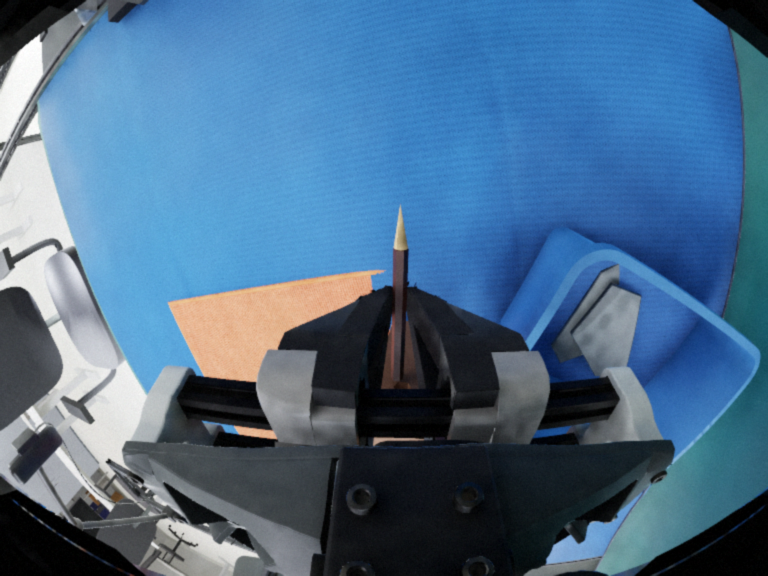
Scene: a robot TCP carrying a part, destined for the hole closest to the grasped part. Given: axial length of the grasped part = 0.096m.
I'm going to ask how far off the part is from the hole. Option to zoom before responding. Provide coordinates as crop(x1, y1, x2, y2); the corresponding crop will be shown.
crop(340, 300, 440, 400)
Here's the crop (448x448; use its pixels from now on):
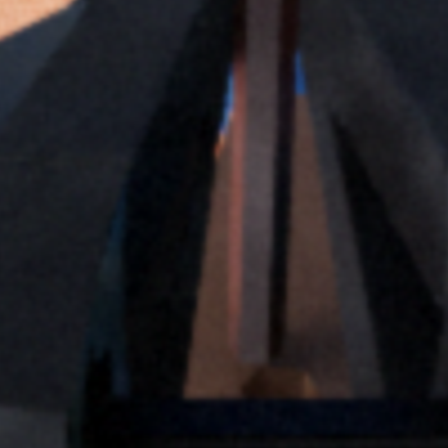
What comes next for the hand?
Shift the part 3 mm to the right and 5 mm nearer to the camera. Then guide it straight in.
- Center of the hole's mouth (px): (279, 393)
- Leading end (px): (255, 349)
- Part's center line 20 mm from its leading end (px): (260, 223)
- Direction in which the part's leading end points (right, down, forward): [-0.01, 0.89, 0.45]
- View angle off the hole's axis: 47°
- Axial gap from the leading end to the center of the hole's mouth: 2 mm
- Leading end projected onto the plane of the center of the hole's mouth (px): (254, 363)
